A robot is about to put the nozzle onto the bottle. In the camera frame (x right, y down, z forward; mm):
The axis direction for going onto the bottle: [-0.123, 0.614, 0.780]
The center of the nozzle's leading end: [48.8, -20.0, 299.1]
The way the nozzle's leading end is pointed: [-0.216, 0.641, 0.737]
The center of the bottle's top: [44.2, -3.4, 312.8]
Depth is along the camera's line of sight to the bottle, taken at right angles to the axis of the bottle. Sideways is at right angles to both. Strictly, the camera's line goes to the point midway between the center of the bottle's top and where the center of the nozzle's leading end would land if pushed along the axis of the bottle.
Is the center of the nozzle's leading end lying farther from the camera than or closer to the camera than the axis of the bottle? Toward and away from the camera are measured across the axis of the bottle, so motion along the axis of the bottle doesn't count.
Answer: farther

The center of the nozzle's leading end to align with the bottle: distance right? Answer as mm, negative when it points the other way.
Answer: -0.2

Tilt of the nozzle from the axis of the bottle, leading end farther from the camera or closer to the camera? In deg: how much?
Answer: closer, 4°

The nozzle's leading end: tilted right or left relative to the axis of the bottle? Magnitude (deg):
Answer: left, 4°
